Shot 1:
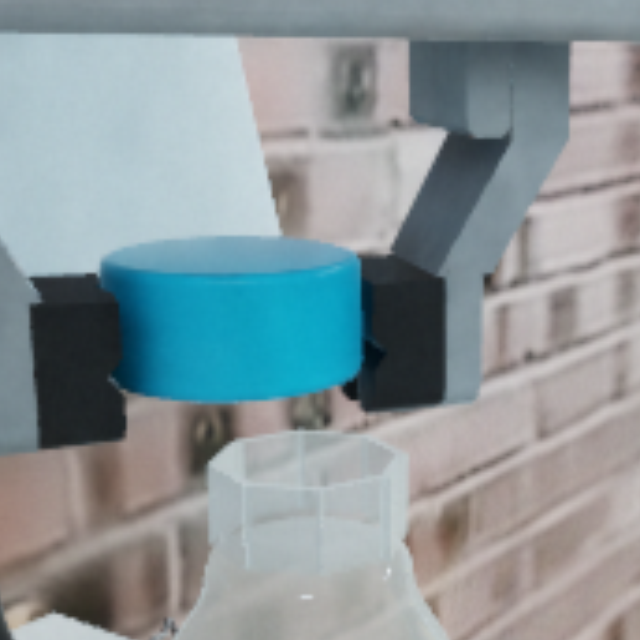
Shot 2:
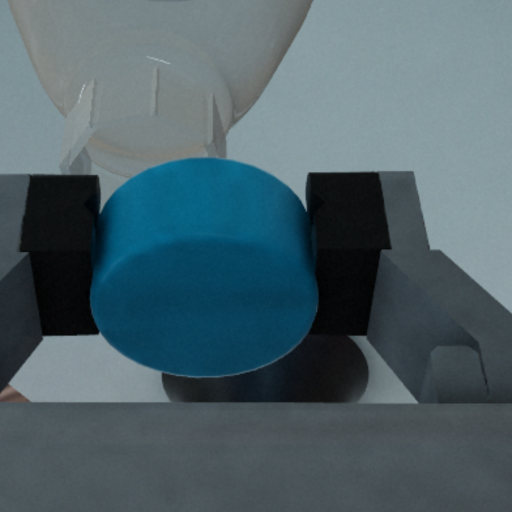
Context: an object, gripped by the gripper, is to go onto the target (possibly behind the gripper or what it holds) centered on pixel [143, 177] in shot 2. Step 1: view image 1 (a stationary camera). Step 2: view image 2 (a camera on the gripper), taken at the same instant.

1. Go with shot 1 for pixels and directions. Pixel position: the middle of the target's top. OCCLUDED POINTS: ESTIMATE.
(309, 458)

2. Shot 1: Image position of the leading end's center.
(236, 373)

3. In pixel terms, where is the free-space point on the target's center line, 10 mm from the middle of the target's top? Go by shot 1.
(308, 383)

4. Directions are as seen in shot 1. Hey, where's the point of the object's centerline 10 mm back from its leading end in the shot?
(233, 293)

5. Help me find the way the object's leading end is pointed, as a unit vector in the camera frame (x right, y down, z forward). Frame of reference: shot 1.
[-0.03, 0.97, 0.26]

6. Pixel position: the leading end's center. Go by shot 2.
(203, 233)

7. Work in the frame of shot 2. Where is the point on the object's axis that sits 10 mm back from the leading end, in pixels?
(203, 285)

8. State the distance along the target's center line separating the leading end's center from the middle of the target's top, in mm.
12.2

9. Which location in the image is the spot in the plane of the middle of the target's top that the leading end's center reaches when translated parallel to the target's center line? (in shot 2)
(204, 175)

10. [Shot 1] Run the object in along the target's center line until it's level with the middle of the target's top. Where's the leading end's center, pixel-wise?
(238, 466)

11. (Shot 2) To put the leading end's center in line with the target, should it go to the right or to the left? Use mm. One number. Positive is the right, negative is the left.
-9.2

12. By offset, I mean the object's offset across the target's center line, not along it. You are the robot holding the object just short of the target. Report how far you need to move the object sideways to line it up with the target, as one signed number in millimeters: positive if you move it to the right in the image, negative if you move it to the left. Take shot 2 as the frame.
-9.2 mm

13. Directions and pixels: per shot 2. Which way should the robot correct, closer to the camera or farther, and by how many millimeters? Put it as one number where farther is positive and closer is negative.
+0.9 mm

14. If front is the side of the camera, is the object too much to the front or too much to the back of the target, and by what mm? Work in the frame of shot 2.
Too much to the front, 0.9 mm.

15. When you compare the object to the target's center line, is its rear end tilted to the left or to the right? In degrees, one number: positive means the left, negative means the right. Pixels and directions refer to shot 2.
-1
